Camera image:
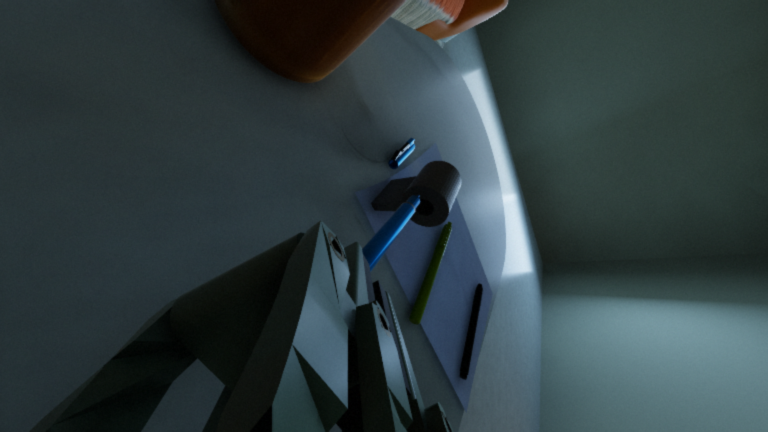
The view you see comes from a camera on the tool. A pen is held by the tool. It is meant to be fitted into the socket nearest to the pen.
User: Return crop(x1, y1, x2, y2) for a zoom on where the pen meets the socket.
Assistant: crop(370, 150, 470, 250)
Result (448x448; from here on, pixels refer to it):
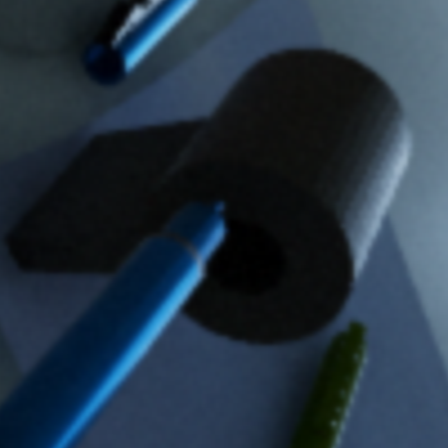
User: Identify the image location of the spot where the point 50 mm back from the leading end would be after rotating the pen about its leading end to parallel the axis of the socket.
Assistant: (102, 382)
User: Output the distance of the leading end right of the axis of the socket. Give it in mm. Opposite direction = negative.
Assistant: -8.7
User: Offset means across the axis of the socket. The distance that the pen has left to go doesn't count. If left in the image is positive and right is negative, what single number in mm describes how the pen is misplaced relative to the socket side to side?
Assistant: +8.7 mm
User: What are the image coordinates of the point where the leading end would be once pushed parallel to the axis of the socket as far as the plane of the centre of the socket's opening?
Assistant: (222, 196)
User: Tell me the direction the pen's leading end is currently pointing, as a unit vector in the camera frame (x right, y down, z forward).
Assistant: [0.44, -0.47, 0.76]
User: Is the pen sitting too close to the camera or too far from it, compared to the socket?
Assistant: Too close
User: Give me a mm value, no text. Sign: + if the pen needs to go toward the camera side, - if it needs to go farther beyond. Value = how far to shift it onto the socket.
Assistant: -9.8
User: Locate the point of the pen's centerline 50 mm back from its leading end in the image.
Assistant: (100, 349)
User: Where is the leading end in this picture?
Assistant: (217, 204)
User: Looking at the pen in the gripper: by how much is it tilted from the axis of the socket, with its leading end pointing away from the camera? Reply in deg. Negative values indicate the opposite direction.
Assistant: +6
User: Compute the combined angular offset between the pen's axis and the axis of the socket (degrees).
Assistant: 7°
